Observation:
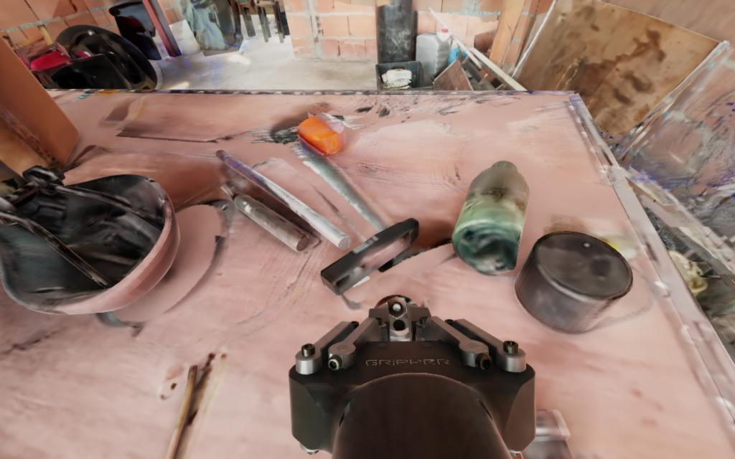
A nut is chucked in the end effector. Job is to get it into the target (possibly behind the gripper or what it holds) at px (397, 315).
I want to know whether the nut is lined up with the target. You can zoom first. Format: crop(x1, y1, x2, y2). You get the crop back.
crop(350, 280, 450, 380)
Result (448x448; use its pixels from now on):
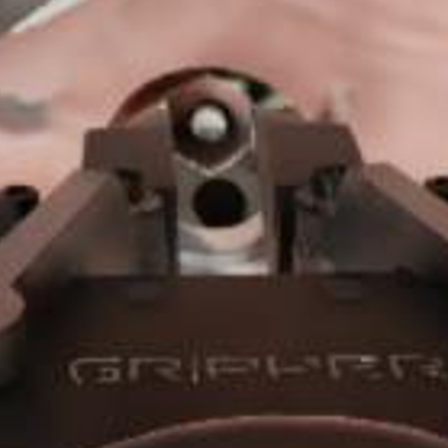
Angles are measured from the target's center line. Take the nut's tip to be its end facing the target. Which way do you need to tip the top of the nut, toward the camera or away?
away
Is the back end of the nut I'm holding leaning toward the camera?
Yes.
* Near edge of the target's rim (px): (207, 228)
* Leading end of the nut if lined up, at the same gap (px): (210, 147)
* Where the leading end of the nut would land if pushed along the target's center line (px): (207, 138)
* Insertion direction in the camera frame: [0.05, 0.69, 0.72]
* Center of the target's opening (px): (210, 157)
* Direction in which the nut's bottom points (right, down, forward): [0.07, 0.35, 0.93]
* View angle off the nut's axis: 6°
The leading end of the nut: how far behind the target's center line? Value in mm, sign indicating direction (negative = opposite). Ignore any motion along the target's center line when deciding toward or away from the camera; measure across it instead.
+3.6
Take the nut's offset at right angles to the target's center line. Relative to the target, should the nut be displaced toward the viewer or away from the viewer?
Toward the viewer
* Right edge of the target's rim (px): (284, 162)
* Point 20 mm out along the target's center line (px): (212, 98)
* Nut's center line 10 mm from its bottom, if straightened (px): (209, 98)
